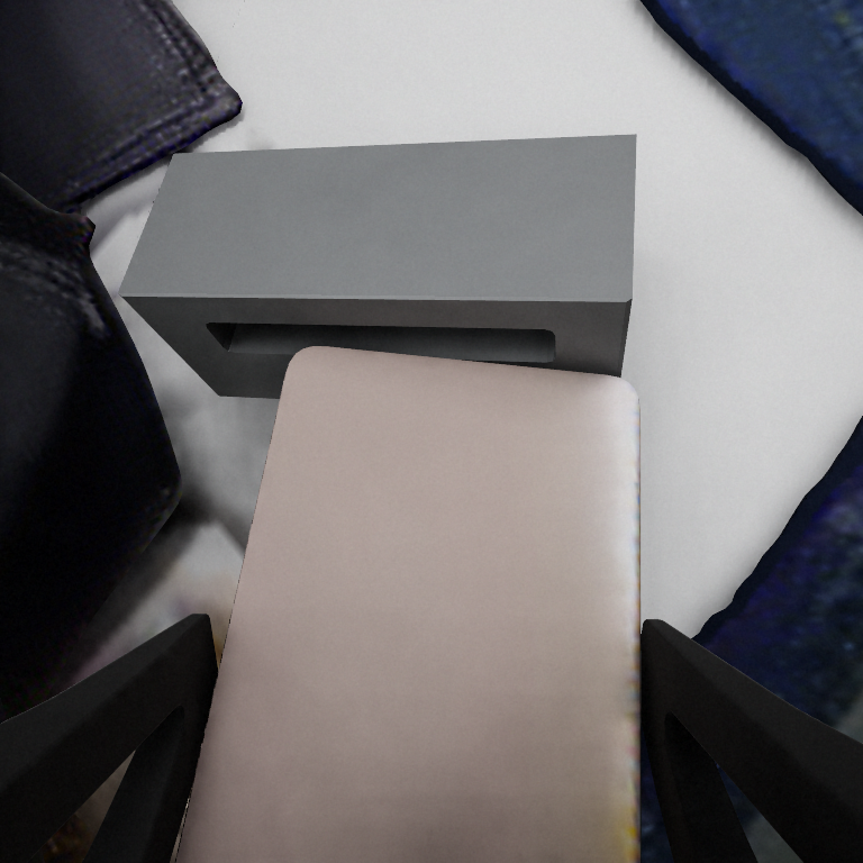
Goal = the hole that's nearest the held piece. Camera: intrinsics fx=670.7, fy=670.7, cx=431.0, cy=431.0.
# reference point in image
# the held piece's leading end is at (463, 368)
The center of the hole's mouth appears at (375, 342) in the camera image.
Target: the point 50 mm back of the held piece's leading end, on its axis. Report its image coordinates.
(435, 619)
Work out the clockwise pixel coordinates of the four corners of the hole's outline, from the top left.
(201, 322), (555, 329), (556, 362), (227, 352)
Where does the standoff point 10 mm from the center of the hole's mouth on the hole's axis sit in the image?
(366, 385)
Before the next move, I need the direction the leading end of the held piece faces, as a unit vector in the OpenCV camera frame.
[0.12, -0.92, 0.38]
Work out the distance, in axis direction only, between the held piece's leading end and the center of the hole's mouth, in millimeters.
1.5 mm
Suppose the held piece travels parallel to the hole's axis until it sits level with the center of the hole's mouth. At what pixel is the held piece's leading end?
(464, 362)
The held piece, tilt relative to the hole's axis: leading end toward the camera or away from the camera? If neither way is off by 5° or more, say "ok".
ok
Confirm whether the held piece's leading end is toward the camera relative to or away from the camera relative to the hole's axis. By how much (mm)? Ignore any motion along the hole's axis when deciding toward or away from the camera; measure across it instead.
Away, 1.6 mm
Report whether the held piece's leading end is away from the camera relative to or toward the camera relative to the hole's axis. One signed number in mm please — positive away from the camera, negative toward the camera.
1.6
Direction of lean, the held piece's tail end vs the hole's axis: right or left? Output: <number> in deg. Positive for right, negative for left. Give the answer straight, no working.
1
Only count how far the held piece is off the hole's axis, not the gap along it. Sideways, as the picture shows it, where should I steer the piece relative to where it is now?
Further left
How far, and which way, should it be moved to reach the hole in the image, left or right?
18.6 mm left
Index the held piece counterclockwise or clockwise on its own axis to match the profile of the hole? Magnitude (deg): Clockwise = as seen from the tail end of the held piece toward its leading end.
Counterclockwise, 10°
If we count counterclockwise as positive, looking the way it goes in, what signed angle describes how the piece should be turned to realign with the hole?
10°
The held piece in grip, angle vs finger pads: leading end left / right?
Right
